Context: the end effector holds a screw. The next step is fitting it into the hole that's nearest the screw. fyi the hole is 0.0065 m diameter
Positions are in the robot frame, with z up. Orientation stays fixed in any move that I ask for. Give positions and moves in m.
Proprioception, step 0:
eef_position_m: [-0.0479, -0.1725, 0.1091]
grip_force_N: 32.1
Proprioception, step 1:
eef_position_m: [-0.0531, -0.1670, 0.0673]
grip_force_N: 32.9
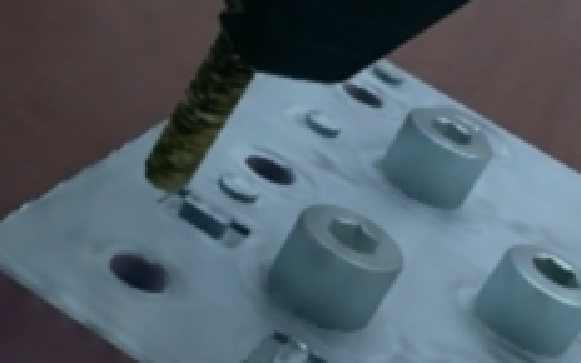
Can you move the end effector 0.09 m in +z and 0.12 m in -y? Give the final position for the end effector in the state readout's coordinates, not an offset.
[-0.0531, -0.2870, 0.1573]
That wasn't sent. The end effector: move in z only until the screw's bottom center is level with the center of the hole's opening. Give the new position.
[-0.0531, -0.1670, 0.0561]
